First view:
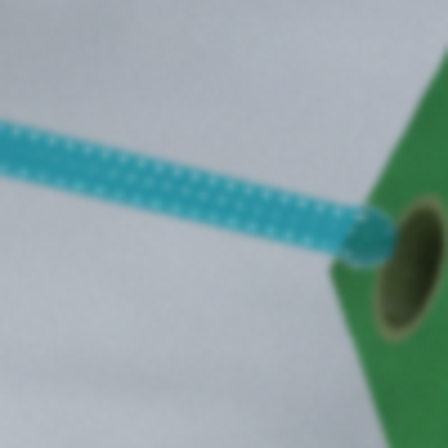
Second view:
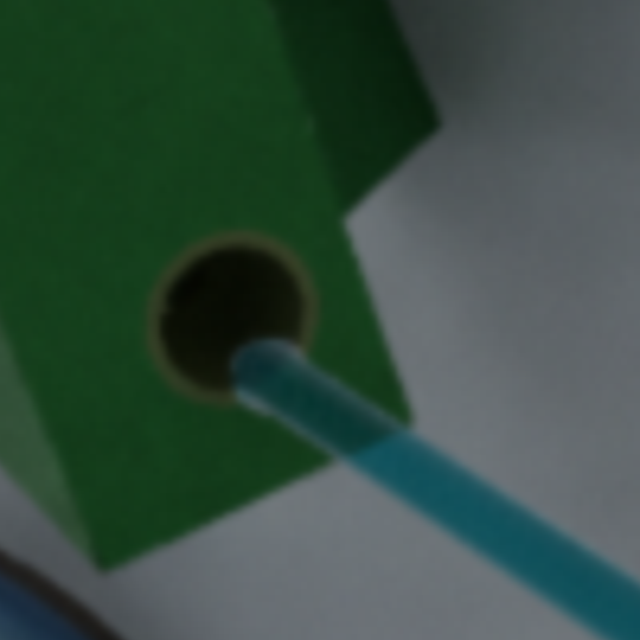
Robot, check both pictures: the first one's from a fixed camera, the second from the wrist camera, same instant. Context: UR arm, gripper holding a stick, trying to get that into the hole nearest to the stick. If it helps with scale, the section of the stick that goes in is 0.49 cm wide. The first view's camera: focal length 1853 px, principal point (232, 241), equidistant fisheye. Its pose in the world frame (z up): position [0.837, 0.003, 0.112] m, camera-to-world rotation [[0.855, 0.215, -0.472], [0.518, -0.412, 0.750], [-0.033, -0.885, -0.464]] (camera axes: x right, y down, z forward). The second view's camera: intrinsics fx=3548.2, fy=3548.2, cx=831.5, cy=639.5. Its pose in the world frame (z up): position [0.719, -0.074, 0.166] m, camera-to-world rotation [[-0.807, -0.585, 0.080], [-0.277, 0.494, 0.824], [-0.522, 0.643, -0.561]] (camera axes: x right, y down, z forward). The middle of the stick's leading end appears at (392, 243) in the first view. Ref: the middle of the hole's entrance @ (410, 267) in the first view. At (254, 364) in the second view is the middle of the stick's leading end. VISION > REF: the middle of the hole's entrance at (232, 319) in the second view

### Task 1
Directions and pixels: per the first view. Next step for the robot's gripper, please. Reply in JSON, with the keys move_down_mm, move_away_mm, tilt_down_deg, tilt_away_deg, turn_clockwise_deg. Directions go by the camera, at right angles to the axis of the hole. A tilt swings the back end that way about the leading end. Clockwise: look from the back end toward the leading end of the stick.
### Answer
{"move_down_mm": 1.4, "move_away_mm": -2.9, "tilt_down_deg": -3, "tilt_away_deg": -2, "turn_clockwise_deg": 0}
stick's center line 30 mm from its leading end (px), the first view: (27, 154)
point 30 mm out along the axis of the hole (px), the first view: (48, 160)
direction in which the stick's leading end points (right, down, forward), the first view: [0.92, 0.22, 0.31]
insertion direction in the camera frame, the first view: [0.90, 0.26, 0.34]
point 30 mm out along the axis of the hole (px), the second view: (413, 465)
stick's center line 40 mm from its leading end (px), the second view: (543, 557)
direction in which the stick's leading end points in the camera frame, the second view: [-0.54, -0.33, 0.77]
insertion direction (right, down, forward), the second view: [-0.49, -0.36, 0.80]
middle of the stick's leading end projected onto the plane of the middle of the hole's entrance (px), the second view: (250, 361)
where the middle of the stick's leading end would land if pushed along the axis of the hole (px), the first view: (401, 245)
